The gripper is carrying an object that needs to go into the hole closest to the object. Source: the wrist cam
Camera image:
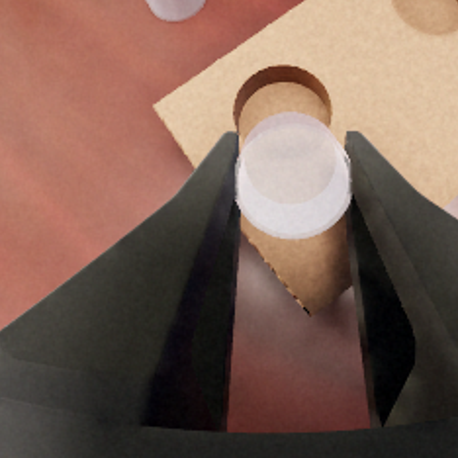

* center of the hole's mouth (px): (282, 110)
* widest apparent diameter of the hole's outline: 99 px
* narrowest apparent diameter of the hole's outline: 93 px
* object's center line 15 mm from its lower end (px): (292, 173)
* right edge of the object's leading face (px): (340, 159)
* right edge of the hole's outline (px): (332, 110)
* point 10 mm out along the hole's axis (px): (281, 99)
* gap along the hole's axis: 14.1 mm
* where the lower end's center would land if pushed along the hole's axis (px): (291, 171)
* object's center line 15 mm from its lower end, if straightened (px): (288, 147)
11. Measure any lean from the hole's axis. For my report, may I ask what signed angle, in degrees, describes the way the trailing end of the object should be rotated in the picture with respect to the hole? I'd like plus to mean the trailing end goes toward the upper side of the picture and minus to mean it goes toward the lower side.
+22.9°
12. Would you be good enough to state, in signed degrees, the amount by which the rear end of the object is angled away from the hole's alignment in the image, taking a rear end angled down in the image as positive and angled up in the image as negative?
+22.9°
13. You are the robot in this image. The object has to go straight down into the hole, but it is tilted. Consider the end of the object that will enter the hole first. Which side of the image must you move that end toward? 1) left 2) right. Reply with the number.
2
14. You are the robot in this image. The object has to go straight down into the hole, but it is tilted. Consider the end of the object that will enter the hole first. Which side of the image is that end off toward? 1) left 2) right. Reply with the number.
1
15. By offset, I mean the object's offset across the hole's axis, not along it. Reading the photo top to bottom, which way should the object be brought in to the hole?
Toward the top
